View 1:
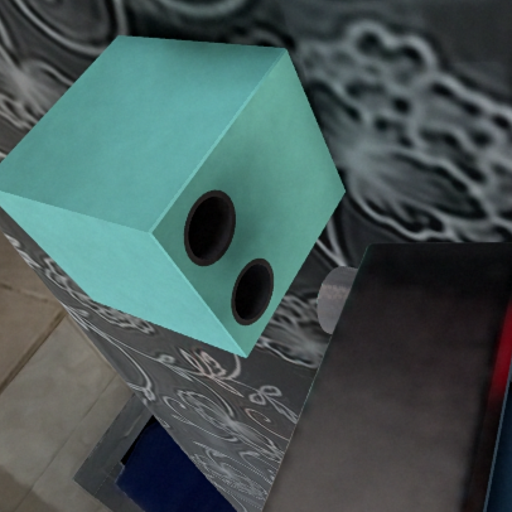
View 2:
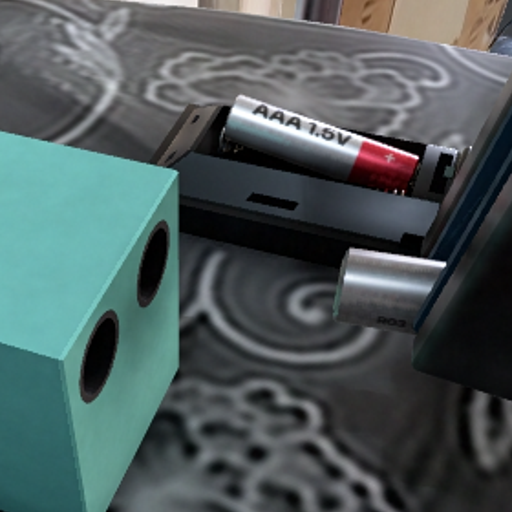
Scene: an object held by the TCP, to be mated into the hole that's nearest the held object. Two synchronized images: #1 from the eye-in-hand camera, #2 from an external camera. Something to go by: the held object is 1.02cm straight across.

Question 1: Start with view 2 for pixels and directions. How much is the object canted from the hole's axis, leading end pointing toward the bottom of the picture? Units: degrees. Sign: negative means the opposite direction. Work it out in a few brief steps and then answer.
Leading end at (337, 284)
10 mm back along its center line: (411, 295)
If it were straight, that would be at (410, 302)
The difference has a component of 6.4 px toward the top of the picture
At about 7.51 px/mm, that's 6.4 / 7.51 = 0.9 mm
Its tail end leans asin(0.9 / 10) = 5° that way, so its leading end points toward the bottom of the picture
=> 5

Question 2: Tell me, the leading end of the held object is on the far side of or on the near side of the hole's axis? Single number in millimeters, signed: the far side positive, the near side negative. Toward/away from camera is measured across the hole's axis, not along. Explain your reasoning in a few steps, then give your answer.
View 2: leading end at (337, 284), hole at (153, 264)
View 1: leading end at (334, 299), hole at (210, 228)
Let g be the gap along the axis, d the offset away from view 2's camera, and s the offset downward in view 2
s ≈ -3.6 mm
In view 2 it looks 25.4 mm out along the axis: 0.96 g + 0.29 d = 25.4
In view 1 it looks 5.6 mm across the axis (down is positive): -0.96 d - 0.29 s = 5.6
Solving: g = 27.9 mm, d = -4.7 mm
=> -4.7

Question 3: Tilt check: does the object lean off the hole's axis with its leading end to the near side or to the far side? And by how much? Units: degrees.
near side, 5°
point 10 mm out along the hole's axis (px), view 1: (256, 240)
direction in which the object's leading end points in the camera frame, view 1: [-0.79, -0.11, 0.61]
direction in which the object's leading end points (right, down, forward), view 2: [-0.97, -0.19, 0.18]
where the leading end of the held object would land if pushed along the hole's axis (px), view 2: (150, 238)
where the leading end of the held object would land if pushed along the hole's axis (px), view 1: (195, 258)

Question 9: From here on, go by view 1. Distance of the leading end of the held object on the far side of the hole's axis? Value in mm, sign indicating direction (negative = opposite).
-1.9

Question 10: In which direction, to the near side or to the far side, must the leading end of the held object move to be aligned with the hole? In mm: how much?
far side, 1.9 mm

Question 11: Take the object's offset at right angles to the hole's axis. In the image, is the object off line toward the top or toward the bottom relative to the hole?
Toward the bottom
